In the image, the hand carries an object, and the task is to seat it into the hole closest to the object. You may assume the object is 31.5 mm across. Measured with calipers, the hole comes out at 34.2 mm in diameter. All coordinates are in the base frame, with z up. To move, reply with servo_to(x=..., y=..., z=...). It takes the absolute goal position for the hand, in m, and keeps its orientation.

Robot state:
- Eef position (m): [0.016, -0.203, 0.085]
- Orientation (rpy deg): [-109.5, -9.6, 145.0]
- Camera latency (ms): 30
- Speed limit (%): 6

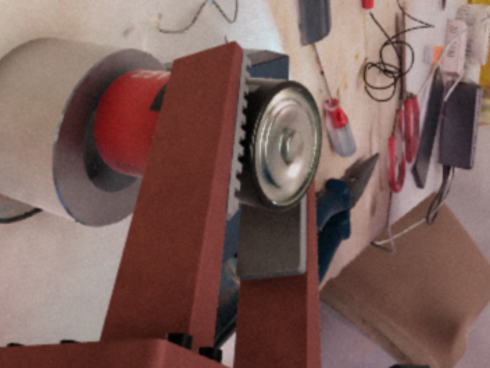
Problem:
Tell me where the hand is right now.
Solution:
[0.016, -0.203, 0.085]
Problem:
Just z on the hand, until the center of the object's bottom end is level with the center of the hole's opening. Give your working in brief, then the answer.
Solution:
Now at [0.016, -0.203, 0.085]
Move by [0.000, 0.000, -0.005]
x: 0.016 + 0.000 = 0.016
y: -0.203 + 0.000 = -0.203
z: 0.085 - 0.005 = 0.080
So: servo_to(x=0.016, y=-0.203, z=0.080)
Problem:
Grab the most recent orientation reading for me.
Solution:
[-109.5, -9.6, 145.0]
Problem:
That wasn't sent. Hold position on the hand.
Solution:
servo_to(x=0.016, y=-0.203, z=0.085)
